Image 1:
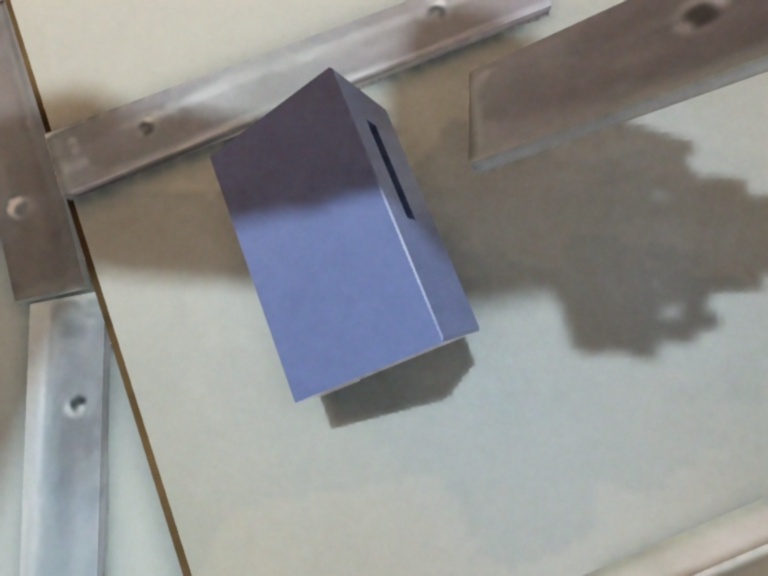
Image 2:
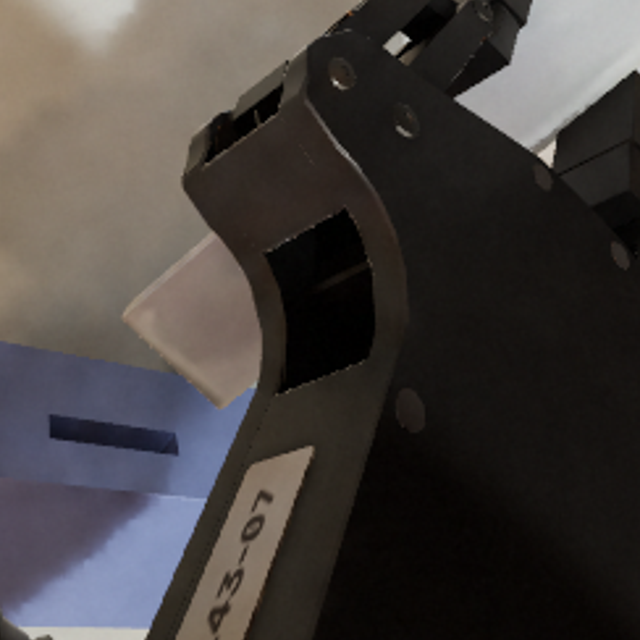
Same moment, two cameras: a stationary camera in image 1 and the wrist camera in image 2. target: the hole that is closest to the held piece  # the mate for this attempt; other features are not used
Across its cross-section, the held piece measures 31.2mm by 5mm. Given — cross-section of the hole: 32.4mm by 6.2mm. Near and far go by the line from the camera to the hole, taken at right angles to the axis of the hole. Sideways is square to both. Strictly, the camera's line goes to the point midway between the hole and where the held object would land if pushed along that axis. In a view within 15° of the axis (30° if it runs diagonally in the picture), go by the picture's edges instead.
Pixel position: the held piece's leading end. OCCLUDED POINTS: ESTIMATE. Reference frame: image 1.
[469, 123]
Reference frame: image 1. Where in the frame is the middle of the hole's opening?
[390, 169]
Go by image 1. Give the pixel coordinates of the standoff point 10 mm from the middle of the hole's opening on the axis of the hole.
[420, 152]
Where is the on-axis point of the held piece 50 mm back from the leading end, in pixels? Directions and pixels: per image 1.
[682, 37]
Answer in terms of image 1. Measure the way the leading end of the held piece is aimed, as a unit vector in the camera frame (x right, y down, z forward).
[-0.84, 0.20, 0.51]
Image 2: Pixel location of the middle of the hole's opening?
[116, 435]
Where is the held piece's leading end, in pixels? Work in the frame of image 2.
[172, 360]
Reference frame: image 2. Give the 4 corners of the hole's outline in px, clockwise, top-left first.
[48, 414], [175, 433], [179, 455], [49, 438]
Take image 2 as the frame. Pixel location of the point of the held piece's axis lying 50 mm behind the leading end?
[335, 226]
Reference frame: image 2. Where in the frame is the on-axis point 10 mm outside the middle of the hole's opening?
[136, 406]
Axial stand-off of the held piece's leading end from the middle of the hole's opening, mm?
25.6 mm
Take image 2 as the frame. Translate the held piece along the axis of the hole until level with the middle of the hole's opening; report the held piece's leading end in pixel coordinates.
[117, 436]
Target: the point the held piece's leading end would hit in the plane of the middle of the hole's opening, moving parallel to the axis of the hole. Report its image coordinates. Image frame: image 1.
[390, 170]
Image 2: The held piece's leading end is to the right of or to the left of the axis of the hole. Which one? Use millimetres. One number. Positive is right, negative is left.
0.5
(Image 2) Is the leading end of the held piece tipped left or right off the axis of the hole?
Left
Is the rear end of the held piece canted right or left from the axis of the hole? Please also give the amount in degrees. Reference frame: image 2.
Right, 13°
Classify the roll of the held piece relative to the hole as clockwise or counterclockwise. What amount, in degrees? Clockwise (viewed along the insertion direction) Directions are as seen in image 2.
Clockwise, 23°
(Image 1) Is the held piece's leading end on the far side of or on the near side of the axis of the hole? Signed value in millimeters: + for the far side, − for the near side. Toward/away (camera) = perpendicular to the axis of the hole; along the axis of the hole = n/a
-0.4
